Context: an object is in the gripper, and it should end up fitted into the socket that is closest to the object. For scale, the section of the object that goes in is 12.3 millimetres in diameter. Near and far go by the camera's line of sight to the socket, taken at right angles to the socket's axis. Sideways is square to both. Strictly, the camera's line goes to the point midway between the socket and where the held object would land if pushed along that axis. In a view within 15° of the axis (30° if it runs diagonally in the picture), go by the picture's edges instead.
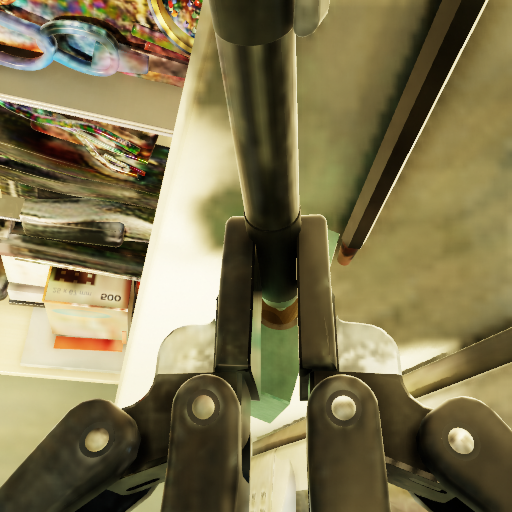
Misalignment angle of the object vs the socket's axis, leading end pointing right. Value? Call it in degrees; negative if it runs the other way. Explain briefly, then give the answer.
Leading end at (281,307)
50 mm back along its center line: (270,189)
If it were straight, that would be at (336,206)
The difference has a component of 66.5 px left
At about 5.0 px/mm, that's 66.5 / 5.0 = 13.3 mm
Its back end leans asin(13.3 / 50) = 15° that way, so its leading end points right
Answer: 15
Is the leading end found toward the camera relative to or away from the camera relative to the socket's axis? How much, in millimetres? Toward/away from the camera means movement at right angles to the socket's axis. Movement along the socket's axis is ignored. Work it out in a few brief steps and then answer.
Leading end at (281,307), socket at (277,302)
Gap along the axis ≈ 2.7 mm
Pushed straight in, it lands at (279,310)
Its miss has a component of 6.3 px toward the camera
Scale that way ≈ 3.07 px/mm
Offset = 6.3 / 3.07 = 2.1 mm
Answer: Toward, 2.1 mm
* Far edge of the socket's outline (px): (287,285)
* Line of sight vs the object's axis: 28°
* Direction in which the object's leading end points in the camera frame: [0.09, 0.56, 0.82]
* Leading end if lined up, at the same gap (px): (279,299)
